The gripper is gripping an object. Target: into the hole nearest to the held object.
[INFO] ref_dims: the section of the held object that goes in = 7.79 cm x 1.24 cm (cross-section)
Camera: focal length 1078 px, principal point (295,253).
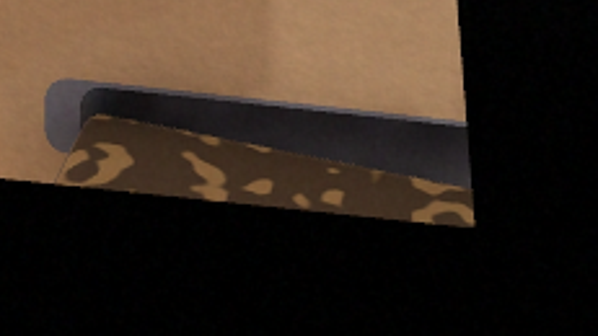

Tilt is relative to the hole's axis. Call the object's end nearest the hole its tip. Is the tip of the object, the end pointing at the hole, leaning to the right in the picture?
Yes
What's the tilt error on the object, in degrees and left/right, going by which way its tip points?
9° right
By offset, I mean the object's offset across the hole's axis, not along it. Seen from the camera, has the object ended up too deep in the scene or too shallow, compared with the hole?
Too deep
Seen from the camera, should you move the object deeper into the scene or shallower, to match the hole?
Shallower
